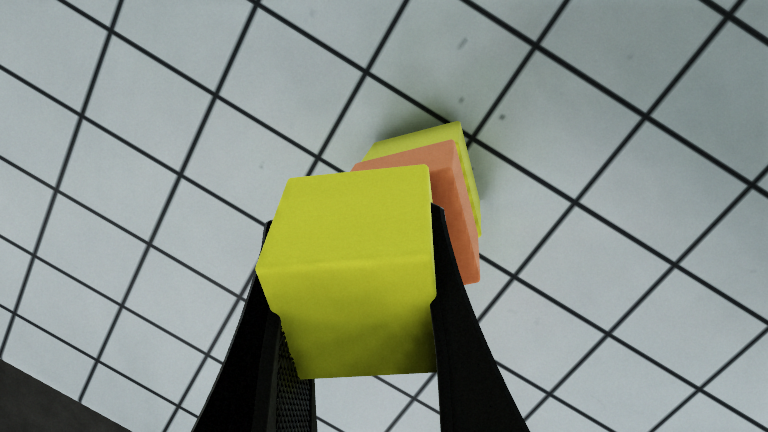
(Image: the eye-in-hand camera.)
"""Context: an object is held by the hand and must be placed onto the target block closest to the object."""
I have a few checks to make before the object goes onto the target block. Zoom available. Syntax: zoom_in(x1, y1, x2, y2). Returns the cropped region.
zoom_in(180, 0, 580, 400)
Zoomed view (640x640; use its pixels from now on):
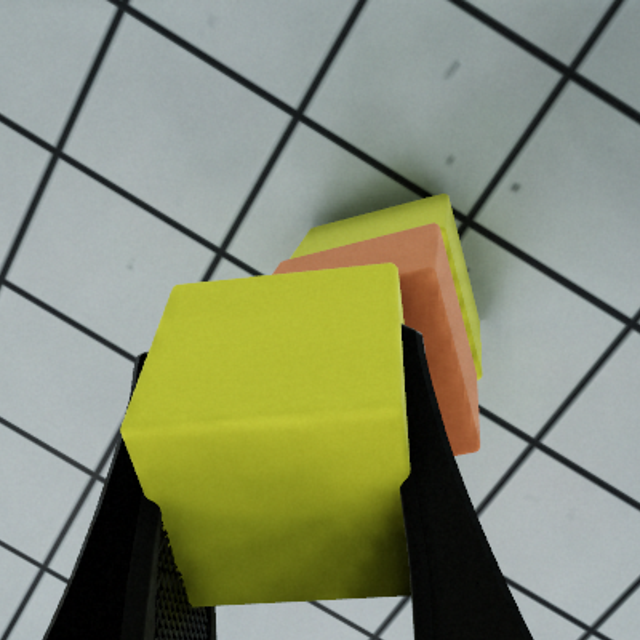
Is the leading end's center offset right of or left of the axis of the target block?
left
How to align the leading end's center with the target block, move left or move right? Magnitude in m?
right, 0.0108 m
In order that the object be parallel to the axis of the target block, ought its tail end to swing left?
yes
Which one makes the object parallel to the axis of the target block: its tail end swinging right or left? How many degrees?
left, 9 deg
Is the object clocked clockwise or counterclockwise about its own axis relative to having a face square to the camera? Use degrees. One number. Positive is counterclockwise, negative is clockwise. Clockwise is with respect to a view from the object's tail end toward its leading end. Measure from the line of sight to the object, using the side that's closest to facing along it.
15
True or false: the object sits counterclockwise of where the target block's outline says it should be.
False.
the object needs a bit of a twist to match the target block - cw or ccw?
ccw
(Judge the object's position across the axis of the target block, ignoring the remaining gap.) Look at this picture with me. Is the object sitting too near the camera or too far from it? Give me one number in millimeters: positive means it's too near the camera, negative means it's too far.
+3.0 mm
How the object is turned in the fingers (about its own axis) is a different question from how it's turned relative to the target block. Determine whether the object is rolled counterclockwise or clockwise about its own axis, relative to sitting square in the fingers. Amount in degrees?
clockwise, 1 deg
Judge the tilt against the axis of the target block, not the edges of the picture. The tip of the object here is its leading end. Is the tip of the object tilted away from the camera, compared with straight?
No
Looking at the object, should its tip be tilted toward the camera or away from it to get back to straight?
away
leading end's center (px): (301, 363)
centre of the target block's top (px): (362, 384)
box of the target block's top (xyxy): [239, 267, 482, 488]
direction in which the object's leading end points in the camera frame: [0.05, -0.59, 0.81]
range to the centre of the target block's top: 14.7 cm
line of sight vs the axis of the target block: 25 deg
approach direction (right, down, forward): [0.15, -0.36, 0.92]
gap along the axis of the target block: 0.0066 m
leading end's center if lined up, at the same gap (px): (358, 401)
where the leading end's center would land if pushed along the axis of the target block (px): (307, 348)
